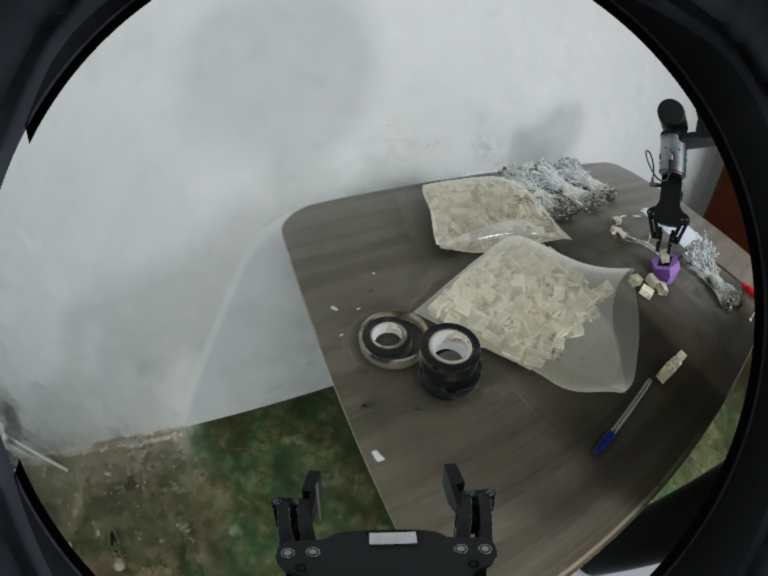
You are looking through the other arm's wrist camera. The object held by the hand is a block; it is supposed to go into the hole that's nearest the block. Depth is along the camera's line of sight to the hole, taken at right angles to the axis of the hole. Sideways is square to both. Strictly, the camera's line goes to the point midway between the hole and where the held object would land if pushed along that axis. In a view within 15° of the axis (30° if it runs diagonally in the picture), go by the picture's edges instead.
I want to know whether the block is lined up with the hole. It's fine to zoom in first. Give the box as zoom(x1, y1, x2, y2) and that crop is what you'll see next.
zoom(610, 200, 710, 300)
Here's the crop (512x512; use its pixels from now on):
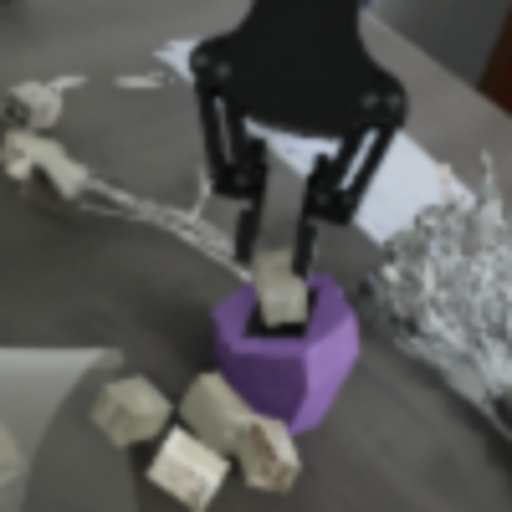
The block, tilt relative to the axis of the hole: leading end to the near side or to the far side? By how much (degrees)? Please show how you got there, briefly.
If it were straight, the block would be seen about 57° from end-on
It's seen about 44° from end-on
Its back end leans 57 - 44 = 13° to the near side, so its leading end points to the far side
Final answer: far side, 13°
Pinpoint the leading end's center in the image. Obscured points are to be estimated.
(280,299)
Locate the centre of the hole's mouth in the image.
(281,312)
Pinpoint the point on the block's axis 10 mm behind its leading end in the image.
(279,280)
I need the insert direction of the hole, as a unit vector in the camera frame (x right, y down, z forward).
[0.52, 0.79, 0.33]
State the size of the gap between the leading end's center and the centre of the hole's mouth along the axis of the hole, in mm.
5.6 mm
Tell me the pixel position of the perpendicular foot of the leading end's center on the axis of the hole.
(279,300)
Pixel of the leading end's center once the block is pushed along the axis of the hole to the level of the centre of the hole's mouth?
(282,311)
